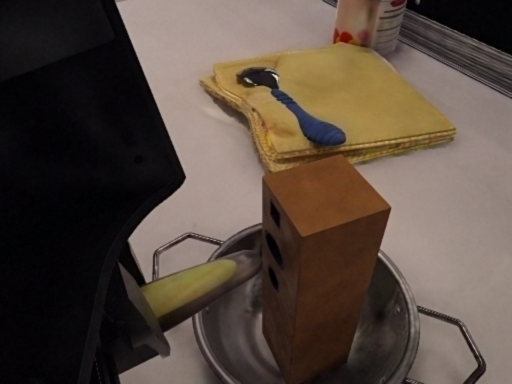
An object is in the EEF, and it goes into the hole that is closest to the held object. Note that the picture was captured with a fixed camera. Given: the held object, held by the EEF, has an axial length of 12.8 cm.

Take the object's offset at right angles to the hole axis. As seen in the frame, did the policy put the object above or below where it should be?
Below
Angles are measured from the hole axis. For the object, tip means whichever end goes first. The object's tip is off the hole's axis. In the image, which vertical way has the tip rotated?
Up
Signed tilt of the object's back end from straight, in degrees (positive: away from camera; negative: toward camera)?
+4°
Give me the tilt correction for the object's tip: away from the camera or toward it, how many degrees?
Away from the camera, 4°
